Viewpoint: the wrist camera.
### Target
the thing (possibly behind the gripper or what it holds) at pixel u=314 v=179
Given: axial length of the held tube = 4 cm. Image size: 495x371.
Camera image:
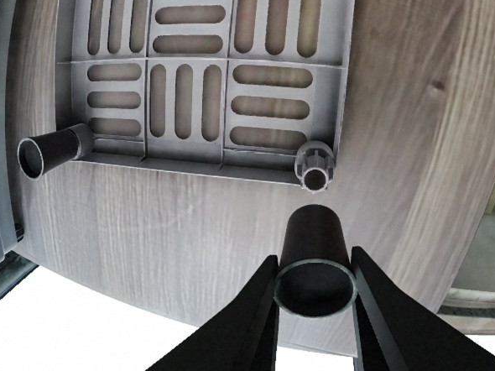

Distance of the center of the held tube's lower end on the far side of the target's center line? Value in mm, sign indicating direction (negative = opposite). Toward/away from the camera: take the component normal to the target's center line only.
8.4

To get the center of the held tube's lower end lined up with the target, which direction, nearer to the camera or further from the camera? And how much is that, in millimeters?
Nearer, 8.4 mm

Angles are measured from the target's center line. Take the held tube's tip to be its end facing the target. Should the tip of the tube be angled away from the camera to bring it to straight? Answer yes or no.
yes

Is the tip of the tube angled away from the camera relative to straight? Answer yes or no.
no

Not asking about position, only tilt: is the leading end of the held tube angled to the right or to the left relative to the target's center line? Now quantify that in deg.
0°
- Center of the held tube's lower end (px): (313, 225)
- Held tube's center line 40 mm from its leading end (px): (315, 292)
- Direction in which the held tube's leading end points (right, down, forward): [0.02, -0.38, 0.92]
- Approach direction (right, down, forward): [0.03, -0.29, 0.96]
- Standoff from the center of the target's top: 35.7 mm
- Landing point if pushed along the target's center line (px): (313, 195)
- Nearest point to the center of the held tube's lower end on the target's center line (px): (315, 207)
